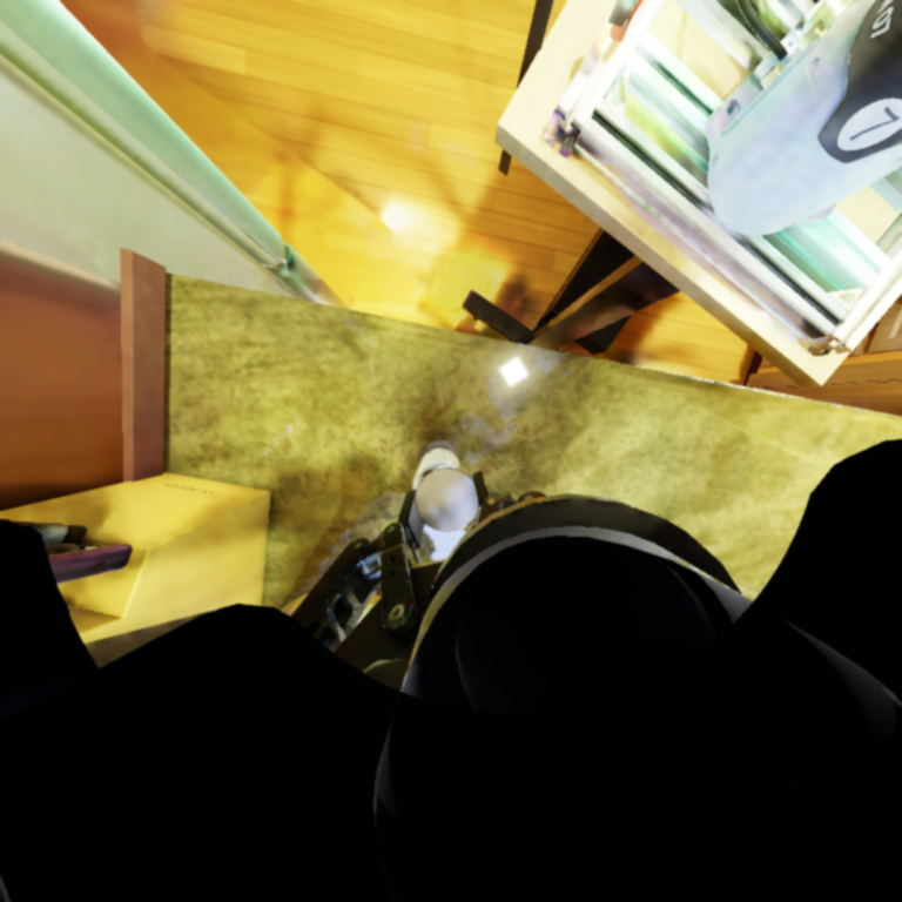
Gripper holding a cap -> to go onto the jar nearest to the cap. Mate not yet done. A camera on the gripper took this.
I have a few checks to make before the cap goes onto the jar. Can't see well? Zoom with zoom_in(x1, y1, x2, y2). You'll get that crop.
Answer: zoom_in(400, 440, 520, 560)
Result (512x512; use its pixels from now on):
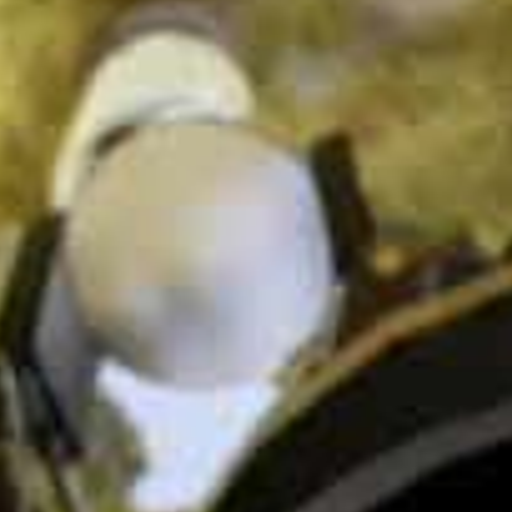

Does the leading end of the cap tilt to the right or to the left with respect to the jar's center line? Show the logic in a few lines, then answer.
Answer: Leading end at (208, 239)
10 mm back along its center line: (199, 251)
If it were straight, that would be at (210, 260)
The difference has a component of 10.5 px to the left
At about 6.3 px/mm, that's 10.5 / 6.3 = 1.7 mm
Its back end leans asin(1.7 / 10) = 10° that way, so its leading end points to the right
So: right

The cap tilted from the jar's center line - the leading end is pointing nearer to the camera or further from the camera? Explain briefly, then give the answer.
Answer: Leading end at (208, 239)
10 mm back along its center line: (199, 251)
If it were straight, that would be at (210, 260)
The difference has a component of 8.1 px nearer to the camera
At about 6.03 px/mm, that's 8.1 / 6.03 = 1.3 mm
Its back end leans asin(1.3 / 10) = 7° that way, so its leading end points further from the camera
So: further

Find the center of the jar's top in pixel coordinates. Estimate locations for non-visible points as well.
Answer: (159, 215)

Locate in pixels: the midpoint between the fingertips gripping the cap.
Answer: (201, 216)

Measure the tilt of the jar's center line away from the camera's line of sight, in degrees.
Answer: 18°

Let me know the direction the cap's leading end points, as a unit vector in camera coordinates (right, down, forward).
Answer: [0.14, -0.02, 0.99]

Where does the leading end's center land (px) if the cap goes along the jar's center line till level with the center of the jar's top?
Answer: (207, 214)

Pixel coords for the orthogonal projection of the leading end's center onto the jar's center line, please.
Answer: (157, 239)
